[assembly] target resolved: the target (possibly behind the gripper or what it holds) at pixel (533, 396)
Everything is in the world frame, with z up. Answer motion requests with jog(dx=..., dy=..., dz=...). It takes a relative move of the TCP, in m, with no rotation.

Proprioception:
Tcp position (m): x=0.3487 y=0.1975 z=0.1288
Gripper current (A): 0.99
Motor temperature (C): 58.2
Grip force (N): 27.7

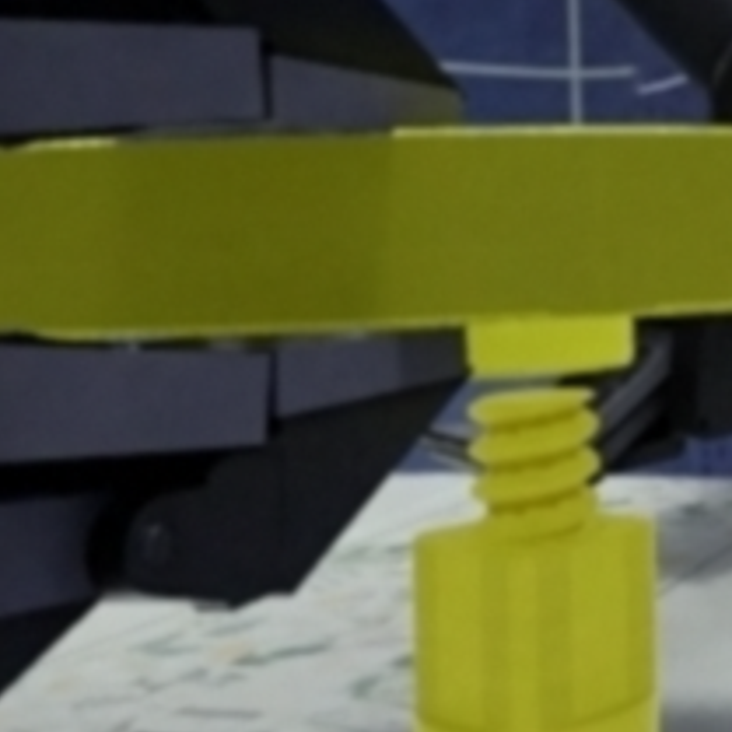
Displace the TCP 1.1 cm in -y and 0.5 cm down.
jog(dx=0.0000, dy=-0.0110, dz=-0.0050)
